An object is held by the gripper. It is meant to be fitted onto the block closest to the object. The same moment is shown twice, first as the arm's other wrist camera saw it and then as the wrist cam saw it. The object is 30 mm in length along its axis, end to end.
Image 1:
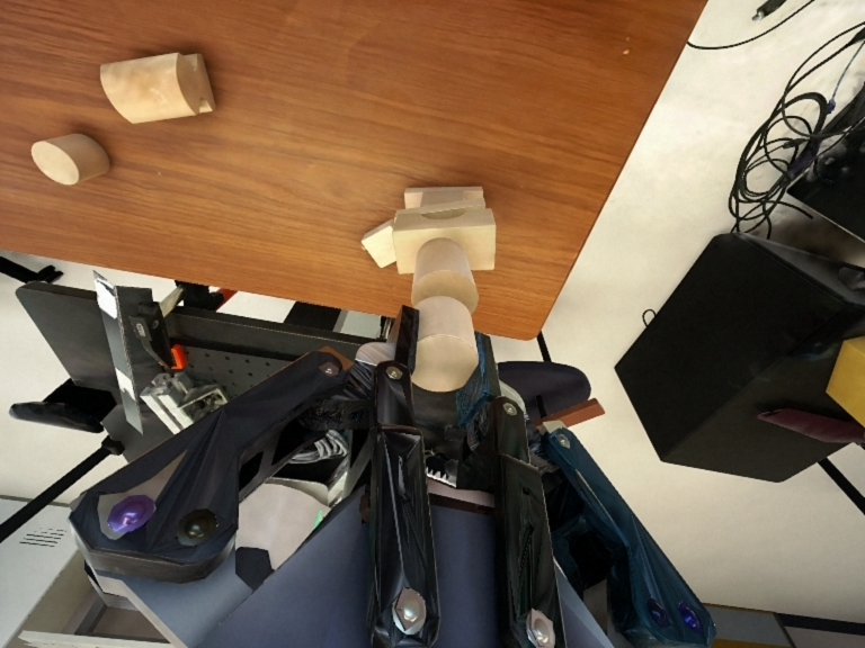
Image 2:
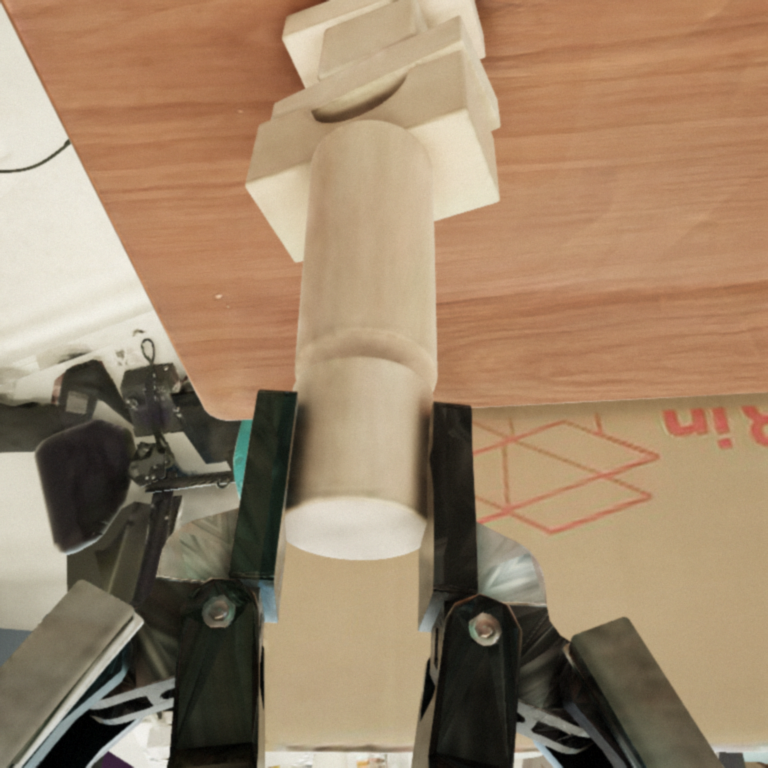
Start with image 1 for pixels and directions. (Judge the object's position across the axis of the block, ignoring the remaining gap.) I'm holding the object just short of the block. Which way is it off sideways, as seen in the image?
Left.

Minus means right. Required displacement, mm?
-1.9 mm

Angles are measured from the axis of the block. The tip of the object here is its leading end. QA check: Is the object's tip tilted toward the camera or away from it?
The tip is tilted 5° away from the camera.

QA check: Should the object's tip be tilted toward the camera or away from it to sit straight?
The tip should be tilted 5° toward the camera.

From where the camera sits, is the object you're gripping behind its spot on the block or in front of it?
Behind

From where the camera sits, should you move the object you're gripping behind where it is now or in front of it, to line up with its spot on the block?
In front

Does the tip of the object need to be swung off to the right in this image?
Yes.
